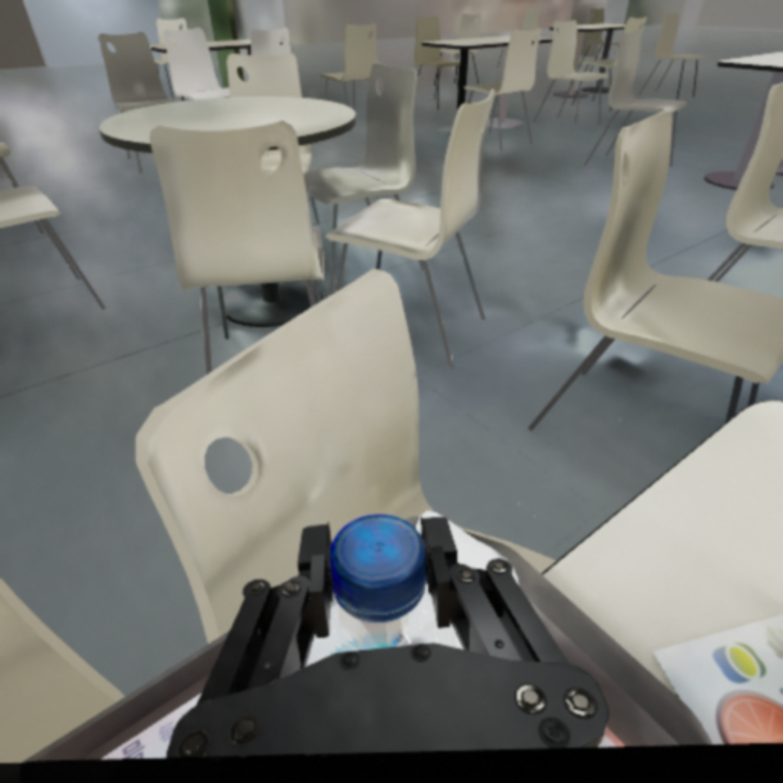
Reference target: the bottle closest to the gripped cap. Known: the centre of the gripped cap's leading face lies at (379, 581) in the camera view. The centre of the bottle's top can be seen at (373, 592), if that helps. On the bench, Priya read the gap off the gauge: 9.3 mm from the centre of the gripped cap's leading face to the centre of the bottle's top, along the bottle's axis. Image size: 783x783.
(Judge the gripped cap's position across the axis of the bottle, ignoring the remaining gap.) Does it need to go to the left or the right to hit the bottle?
left
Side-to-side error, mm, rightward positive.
2 mm
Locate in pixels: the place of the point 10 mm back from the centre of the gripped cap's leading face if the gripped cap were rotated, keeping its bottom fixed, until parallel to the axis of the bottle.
(378, 564)
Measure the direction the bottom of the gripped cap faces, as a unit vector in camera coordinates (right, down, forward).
[0.02, 0.86, 0.52]
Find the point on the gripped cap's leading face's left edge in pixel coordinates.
(332, 584)
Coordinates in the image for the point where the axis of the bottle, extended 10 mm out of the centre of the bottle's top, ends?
(373, 576)
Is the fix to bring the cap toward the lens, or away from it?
Away from the lens, 2 mm.
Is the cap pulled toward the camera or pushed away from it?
pulled
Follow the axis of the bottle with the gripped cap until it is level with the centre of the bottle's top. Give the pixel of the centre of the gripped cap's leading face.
(379, 597)
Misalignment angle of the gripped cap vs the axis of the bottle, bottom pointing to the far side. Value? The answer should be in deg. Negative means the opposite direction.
-7
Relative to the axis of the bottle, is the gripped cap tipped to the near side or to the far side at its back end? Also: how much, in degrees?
7° to the far side
